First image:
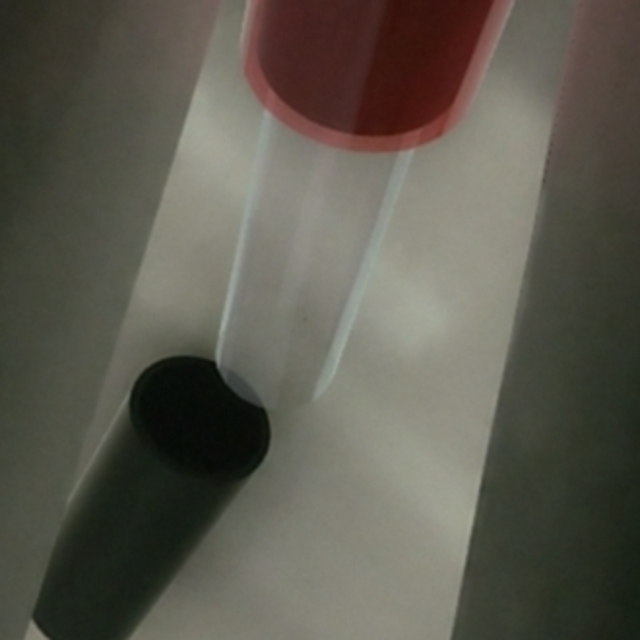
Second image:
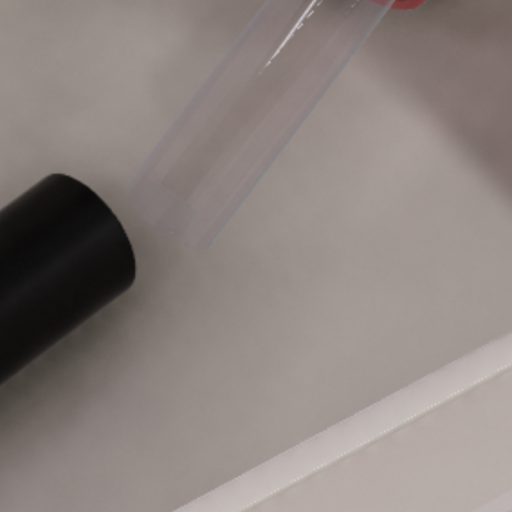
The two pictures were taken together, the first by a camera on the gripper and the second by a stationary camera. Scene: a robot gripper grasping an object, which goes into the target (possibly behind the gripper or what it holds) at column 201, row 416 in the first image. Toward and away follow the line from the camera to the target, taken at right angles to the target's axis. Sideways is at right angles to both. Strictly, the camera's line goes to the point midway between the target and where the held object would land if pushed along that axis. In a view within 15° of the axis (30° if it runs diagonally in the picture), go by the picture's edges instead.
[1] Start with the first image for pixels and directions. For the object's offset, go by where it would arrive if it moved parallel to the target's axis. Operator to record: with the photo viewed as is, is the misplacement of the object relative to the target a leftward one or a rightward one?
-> Rightward
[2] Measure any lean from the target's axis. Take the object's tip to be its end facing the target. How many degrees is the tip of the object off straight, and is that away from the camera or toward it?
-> 12°, away from the camera
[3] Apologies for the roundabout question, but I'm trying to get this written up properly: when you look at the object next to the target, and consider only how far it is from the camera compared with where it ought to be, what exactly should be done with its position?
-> Move it closer to the camera
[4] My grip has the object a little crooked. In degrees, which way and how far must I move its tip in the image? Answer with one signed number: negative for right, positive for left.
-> 10°
